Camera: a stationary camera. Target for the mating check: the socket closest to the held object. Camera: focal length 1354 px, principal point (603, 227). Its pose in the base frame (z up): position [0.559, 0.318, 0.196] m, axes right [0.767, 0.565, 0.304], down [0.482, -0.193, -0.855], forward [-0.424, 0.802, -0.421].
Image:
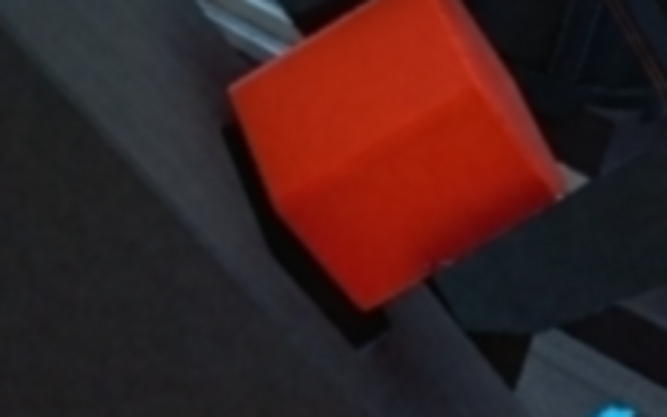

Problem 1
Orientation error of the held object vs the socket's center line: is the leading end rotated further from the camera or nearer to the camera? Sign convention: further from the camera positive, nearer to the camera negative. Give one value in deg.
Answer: 1
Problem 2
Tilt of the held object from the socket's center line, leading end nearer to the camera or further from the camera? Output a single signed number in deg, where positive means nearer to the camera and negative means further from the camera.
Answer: -1
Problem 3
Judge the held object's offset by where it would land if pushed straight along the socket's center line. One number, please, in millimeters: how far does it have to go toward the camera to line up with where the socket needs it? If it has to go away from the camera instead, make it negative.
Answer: +2 mm
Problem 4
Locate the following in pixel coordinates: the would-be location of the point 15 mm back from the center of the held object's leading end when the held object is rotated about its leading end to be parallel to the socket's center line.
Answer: (416, 129)
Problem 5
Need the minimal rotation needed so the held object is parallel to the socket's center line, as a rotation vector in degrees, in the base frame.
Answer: [0, -1, 1]
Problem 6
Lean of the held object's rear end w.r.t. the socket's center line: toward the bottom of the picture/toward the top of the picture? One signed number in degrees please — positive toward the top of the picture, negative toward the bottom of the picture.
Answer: 0
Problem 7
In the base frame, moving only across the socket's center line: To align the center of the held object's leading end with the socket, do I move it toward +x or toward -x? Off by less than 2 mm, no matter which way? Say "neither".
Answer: +x
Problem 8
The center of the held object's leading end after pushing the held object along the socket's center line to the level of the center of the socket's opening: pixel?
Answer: (296, 202)
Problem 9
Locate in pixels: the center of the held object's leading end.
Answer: (312, 192)
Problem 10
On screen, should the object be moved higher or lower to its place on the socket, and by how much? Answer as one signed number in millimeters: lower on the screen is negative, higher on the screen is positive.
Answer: -4 mm
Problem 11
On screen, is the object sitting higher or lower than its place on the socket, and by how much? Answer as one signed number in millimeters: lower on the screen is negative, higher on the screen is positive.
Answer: +4 mm
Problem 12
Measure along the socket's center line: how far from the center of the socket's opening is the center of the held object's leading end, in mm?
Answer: 2 mm
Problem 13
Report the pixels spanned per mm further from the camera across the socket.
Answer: 2.2
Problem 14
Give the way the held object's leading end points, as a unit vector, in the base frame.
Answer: [-0.46, -0.51, -0.73]
